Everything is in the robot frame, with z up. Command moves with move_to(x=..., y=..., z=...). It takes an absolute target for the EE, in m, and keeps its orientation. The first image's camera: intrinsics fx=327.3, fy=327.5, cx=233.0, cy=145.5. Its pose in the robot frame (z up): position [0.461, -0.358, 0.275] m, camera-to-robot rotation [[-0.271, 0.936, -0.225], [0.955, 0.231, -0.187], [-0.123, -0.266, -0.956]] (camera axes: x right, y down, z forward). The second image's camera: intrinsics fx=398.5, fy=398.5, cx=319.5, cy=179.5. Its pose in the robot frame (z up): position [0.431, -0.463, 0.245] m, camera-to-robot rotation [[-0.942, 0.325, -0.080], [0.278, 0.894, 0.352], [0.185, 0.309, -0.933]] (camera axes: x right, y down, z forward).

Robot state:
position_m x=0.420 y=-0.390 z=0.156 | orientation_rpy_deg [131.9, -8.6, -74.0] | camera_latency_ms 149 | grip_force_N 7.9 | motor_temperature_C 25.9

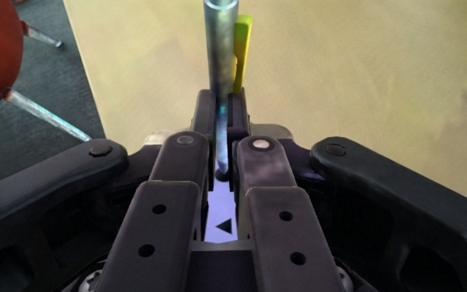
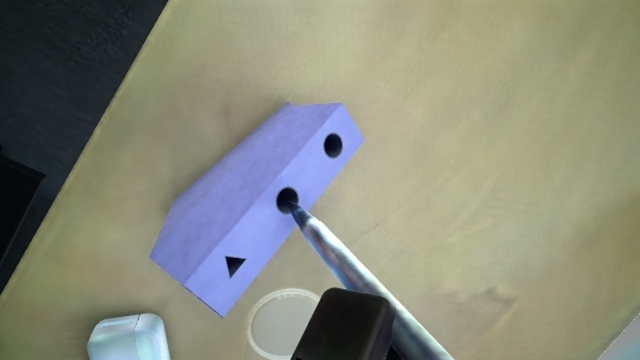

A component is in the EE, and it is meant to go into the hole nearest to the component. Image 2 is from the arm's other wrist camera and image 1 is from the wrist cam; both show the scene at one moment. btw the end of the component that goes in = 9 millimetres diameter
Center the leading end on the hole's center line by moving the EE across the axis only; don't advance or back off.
move_to(x=0.419, y=-0.390, z=0.156)

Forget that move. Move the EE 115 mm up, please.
move_to(x=0.420, y=-0.390, z=0.271)

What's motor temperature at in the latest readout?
25.9 C
